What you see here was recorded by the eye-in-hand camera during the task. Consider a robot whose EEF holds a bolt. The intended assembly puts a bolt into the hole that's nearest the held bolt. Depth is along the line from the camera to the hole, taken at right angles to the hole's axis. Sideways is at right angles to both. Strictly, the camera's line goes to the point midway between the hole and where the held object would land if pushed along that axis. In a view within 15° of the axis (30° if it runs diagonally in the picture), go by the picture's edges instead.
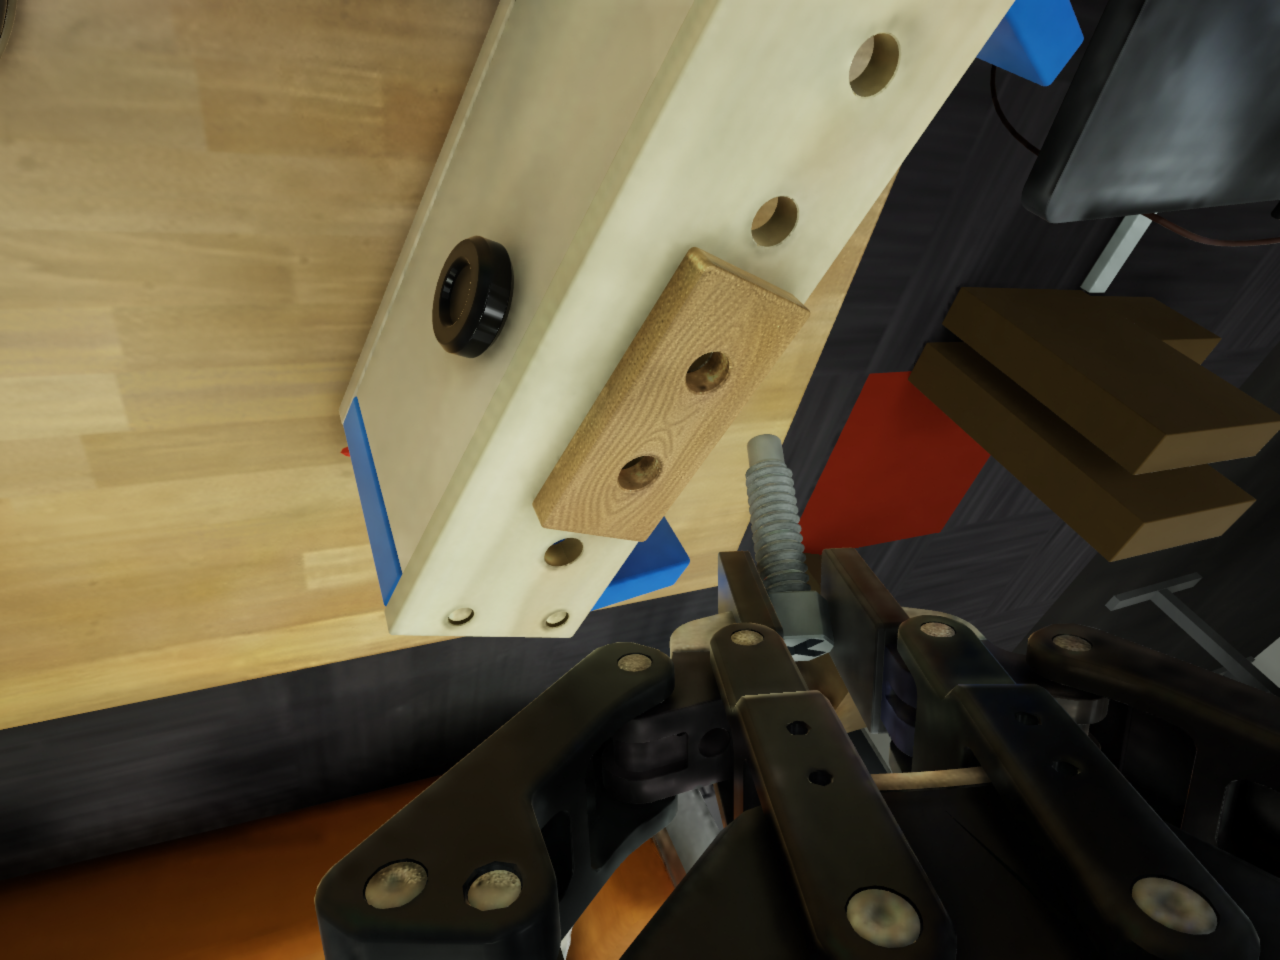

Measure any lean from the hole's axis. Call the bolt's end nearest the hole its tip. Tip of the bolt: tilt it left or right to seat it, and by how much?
Left by 25.1°
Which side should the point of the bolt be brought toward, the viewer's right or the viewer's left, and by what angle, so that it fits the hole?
The viewer's left, 25.1°
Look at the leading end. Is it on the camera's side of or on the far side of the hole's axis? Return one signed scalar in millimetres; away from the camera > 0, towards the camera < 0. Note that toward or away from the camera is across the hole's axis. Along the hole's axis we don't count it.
+0.5
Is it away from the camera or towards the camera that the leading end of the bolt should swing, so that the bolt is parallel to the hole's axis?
away
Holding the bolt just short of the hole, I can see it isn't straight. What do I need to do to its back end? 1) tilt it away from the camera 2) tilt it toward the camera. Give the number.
2
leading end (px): (763, 442)
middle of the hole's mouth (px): (708, 373)
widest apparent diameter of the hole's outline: 49 px
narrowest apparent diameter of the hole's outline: 34 px
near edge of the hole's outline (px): (697, 359)
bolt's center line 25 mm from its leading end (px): (776, 534)
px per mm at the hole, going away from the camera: 2.6
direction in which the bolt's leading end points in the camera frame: [-0.04, -0.86, 0.50]
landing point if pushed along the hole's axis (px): (709, 374)
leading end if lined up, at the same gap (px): (762, 441)
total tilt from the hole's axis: 25.2 deg
